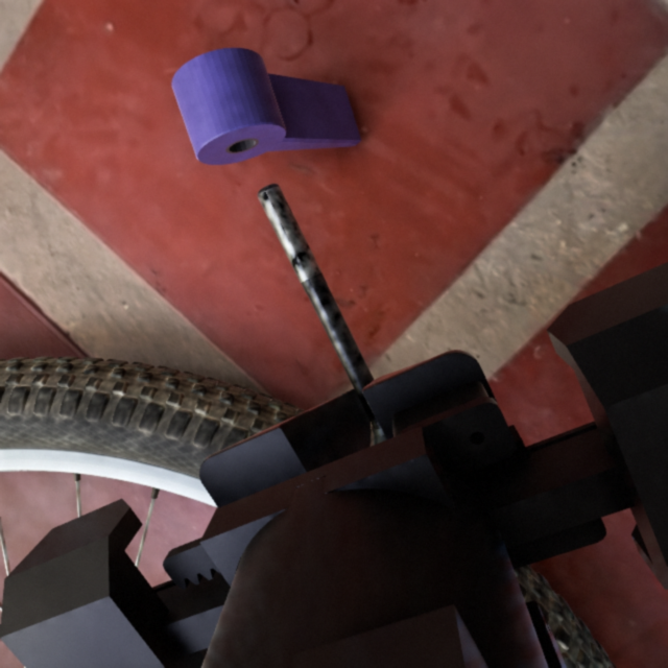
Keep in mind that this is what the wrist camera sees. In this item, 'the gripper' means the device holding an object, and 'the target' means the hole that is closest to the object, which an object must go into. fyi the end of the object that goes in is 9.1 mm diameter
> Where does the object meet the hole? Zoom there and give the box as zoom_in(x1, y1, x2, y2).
zoom_in(170, 110, 360, 300)
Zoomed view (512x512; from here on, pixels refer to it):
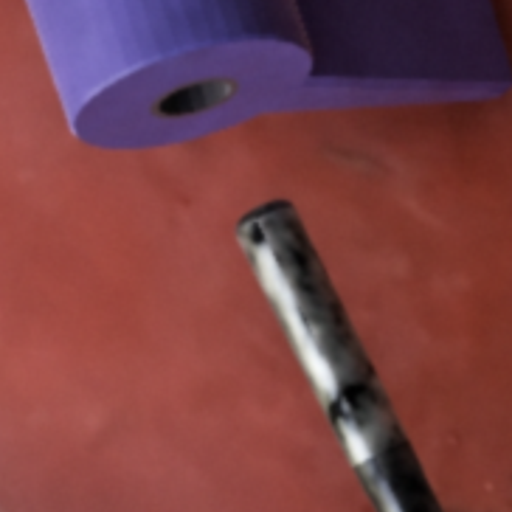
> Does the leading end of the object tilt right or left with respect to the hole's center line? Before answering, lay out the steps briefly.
Leading end at [260, 212]
30 mm back along its center line: [357, 405]
If it were straight, that would be at [329, 417]
The difference has a component of 29.8 px right
At about 7.01 px/mm, that's 29.8 / 7.01 = 4.3 mm
Its tail end leans asin(4.3 / 30) = 8° that way, so its leading end points left
Final answer: Left
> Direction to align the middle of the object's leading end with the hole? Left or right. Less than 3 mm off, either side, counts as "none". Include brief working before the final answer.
Leading end at [260, 212], hole at [194, 98]
Gap along the axis ≈ 16.3 mm
Pushed straight in, it lands at [222, 98]
Its miss has a component of 26.6 px right
Scale that way ≈ 7.26 px/mm
Offset = 26.6 / 7.26 = 3.7 mm
Final answer: Left
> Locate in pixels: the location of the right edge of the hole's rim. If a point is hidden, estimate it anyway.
[231, 87]
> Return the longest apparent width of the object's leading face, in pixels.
64 px
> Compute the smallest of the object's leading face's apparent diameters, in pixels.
16 px
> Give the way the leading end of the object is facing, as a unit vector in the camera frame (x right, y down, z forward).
[-0.44, -0.89, -0.09]
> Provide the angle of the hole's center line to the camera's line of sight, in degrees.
72°
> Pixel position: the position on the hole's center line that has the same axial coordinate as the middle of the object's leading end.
[233, 214]
